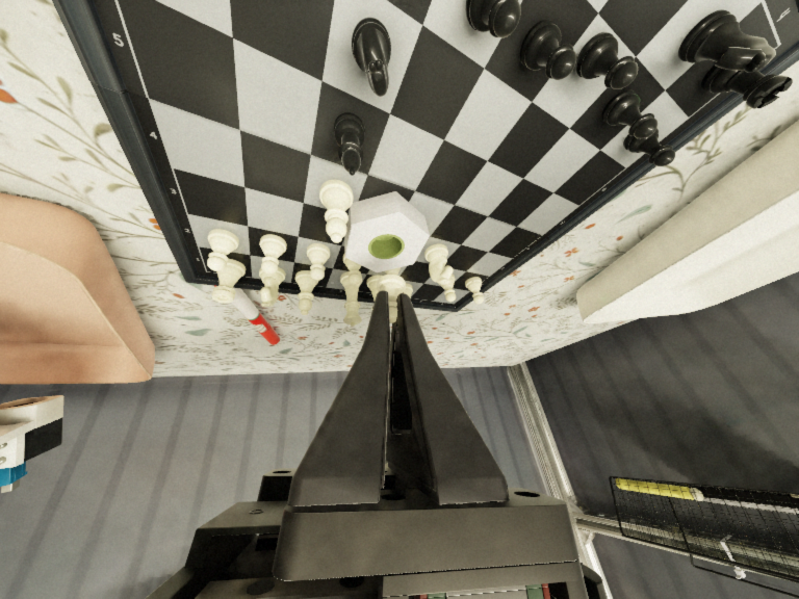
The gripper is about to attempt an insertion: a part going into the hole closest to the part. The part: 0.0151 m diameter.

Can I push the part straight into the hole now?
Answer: Not yet. Swing the part's back end 6 deg right and 8 deg away from the camera, pivoting on its leading end. Move the part 4 mm away from the camera. Then push it straight in.
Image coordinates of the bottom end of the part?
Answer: (391, 283)
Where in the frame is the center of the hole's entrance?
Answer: (386, 247)
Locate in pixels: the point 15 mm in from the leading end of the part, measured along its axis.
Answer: (391, 306)
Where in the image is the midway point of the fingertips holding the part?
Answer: (391, 300)
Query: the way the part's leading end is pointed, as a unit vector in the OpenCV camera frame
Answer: [-0.01, -0.80, 0.60]
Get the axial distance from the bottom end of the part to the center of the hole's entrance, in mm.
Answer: 29
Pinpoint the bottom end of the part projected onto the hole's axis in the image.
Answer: (391, 287)
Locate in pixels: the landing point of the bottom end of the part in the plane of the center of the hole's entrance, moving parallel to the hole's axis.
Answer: (385, 242)
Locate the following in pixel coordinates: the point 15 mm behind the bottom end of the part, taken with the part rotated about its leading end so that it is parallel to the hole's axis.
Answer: (394, 308)
